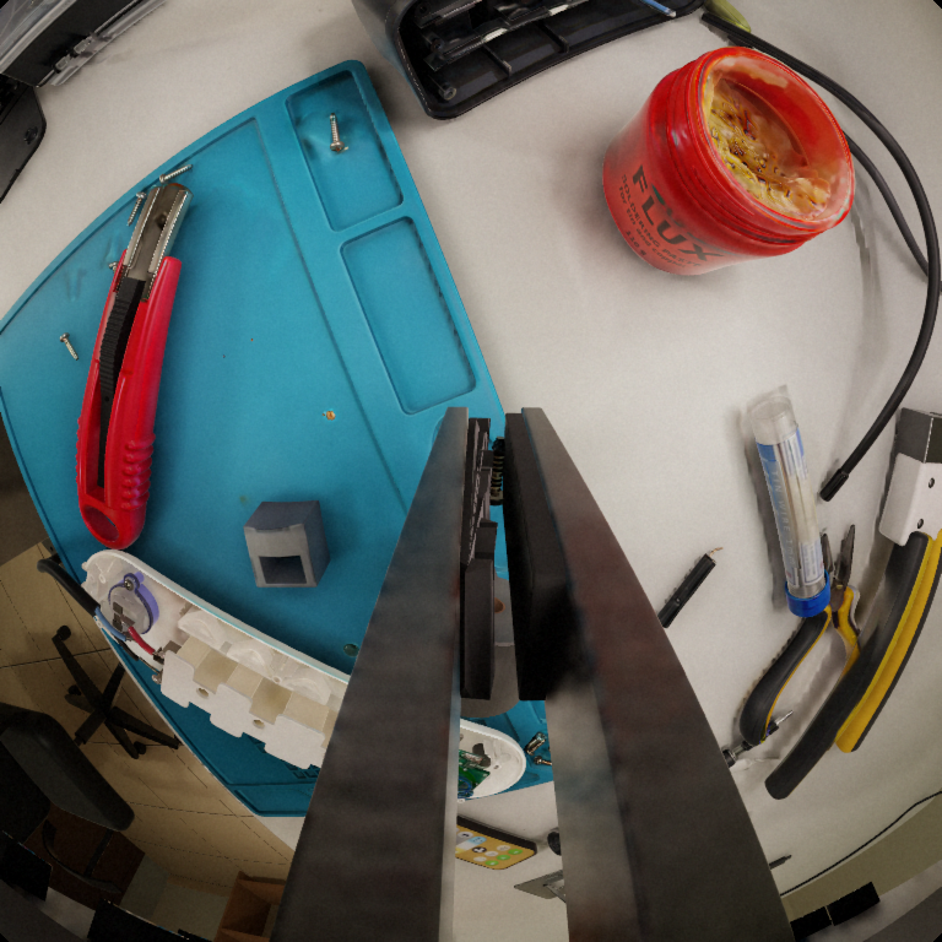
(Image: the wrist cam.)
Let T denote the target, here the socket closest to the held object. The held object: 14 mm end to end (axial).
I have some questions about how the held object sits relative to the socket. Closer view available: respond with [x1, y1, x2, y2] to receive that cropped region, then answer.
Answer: [370, 400, 620, 650]
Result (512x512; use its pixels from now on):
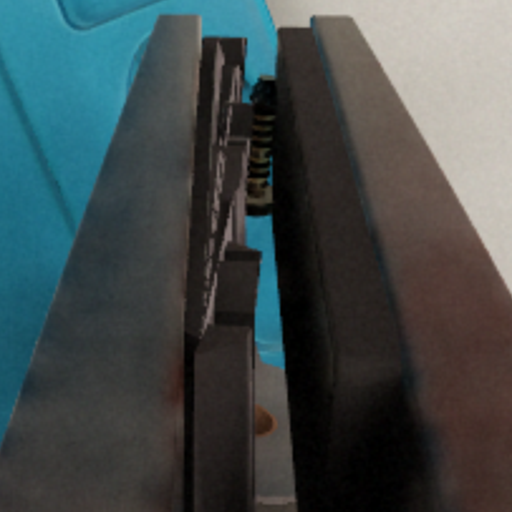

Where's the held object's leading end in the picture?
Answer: (250, 209)

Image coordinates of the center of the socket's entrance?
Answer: (240, 417)

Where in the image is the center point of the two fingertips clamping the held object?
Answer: (253, 121)

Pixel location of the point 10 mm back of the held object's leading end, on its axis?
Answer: (265, 114)

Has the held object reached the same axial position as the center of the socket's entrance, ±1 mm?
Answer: No

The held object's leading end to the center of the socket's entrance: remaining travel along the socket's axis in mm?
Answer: 21 mm

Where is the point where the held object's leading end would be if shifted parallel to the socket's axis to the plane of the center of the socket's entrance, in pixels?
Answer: (206, 392)

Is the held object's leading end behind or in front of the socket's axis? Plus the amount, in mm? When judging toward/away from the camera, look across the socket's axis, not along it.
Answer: Behind, 3 mm

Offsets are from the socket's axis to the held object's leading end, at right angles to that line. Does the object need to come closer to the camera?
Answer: Yes.

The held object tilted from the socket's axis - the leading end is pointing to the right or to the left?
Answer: Right

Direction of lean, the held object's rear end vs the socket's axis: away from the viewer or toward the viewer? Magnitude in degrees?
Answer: Toward, 12°
